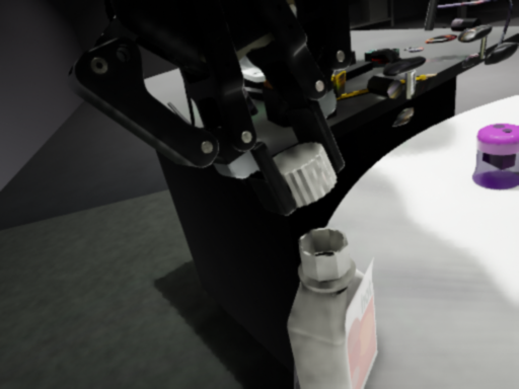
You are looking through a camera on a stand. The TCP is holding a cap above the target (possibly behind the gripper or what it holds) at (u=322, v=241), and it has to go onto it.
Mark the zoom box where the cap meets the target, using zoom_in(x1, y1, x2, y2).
zoom_in(220, 130, 380, 290)
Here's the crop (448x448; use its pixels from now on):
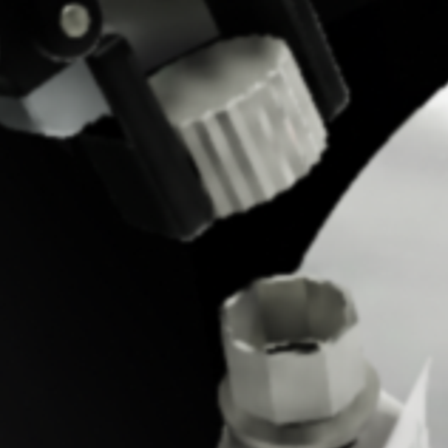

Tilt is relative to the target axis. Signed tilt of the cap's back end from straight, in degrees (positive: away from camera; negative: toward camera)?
+3°

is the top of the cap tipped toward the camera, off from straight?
no

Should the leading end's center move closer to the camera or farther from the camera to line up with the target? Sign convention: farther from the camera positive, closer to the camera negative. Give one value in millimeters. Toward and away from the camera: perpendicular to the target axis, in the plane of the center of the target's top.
-4.8

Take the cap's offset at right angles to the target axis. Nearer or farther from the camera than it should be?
farther

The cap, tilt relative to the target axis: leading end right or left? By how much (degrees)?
right, 15°

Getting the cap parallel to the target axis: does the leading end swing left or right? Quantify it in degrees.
left, 15°
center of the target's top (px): (287, 314)
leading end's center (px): (241, 167)
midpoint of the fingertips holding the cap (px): (240, 167)
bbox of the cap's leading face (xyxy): [158, 117, 327, 221]
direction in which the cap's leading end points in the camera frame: [0.43, 0.82, 0.39]

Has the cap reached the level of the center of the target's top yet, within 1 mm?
no
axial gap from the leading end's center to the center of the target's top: 30.8 mm
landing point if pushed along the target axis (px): (261, 302)
